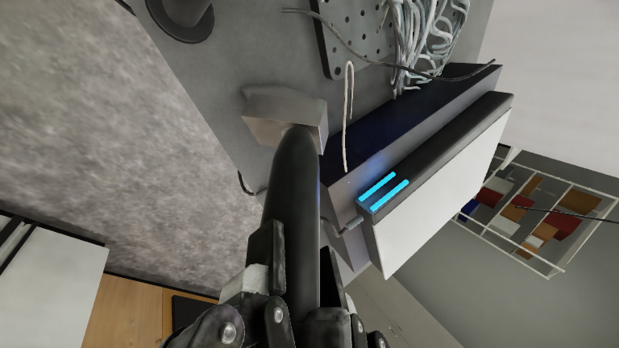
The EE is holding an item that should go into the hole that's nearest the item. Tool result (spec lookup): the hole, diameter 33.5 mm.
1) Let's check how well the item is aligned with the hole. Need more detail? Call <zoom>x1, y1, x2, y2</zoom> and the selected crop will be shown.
<zoom>190, 80, 380, 270</zoom>
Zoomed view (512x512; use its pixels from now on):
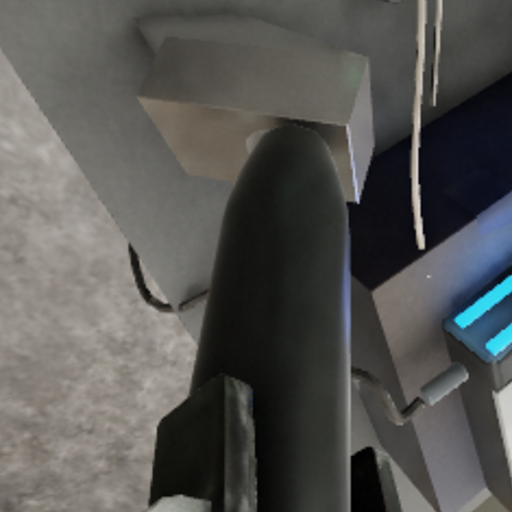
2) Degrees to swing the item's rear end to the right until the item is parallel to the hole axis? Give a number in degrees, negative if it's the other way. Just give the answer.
-10
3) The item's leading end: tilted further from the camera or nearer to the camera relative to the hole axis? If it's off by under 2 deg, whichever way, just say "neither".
further
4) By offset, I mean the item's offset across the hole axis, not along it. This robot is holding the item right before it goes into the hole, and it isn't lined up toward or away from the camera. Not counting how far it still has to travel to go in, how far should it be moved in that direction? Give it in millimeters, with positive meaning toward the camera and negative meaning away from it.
-12.9 mm
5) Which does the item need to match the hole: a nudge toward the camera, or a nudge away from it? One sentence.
It needs a nudge away from the camera.
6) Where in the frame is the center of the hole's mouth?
(289, 157)
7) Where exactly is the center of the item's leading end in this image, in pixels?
(292, 150)
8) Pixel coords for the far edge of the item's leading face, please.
(286, 175)
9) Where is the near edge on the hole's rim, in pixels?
(298, 133)
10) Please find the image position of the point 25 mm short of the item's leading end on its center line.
(288, 205)
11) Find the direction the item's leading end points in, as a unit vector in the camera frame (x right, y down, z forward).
[0.03, -0.81, 0.58]
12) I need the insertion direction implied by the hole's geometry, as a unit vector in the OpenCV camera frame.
[0.26, -0.89, 0.37]
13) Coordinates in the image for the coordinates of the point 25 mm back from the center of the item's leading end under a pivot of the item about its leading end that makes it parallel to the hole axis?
(271, 213)
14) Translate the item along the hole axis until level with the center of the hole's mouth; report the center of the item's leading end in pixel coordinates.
(296, 139)
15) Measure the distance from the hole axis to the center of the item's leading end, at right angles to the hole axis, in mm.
13.0 mm
